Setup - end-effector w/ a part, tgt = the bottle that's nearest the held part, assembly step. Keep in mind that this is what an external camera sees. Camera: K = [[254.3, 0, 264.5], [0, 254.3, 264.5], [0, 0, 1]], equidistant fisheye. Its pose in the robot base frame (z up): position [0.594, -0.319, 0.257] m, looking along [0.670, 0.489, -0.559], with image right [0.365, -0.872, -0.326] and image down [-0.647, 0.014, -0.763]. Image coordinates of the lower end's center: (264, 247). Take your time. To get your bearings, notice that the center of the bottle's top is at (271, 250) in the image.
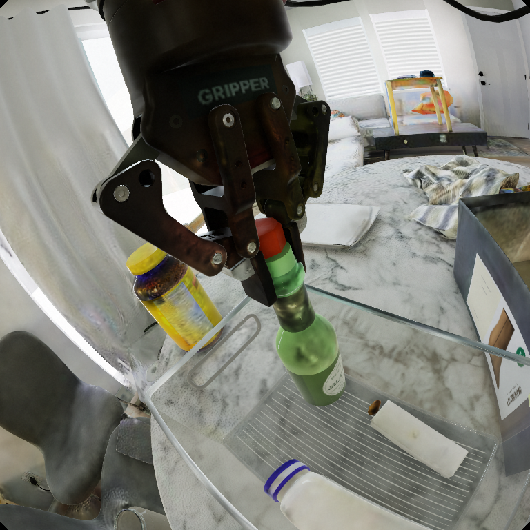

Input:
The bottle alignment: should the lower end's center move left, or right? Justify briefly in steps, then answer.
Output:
Lower end at (264, 247), bottle at (271, 250)
Gap along the axis ≈ 1.5 mm
Pushed straight on, it lands at (265, 249)
Its miss has a component of 4.9 px left
Scale that way ≈ 1.77 px/mm
Offset = 4.9 / 1.77 = 2.8 mm
So: right

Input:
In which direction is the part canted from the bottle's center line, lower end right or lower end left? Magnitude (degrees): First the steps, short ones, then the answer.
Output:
Lower end at (264, 247)
10 mm back along its center line: (260, 232)
If it were straight, that would be at (258, 232)
The difference has a component of 1.3 px right
At about 1.83 px/mm, that's 1.3 / 1.83 = 0.7 mm
Its tail end leans asin(0.7 / 10) = 4° that way, so its lower end points left
So: left, 4 deg

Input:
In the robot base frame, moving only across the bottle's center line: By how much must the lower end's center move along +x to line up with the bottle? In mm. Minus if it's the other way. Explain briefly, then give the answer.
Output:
Move right ≈ 2.7 mm, along [0.56, -0.83, 0.00]
Move farther from the camera ≈ -3.4 mm, along [0.83, 0.56, 0.00]
x: 2.7 × 0.56 + -3.4 × 0.83 = -1.3 mm
So: -1.3

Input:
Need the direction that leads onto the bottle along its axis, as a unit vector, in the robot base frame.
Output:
[0.00, 0.00, -1.00]

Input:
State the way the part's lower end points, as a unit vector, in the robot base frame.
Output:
[-0.03, 0.06, -1.00]

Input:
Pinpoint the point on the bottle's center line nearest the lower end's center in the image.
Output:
(270, 248)

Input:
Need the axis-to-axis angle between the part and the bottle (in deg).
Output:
4 deg
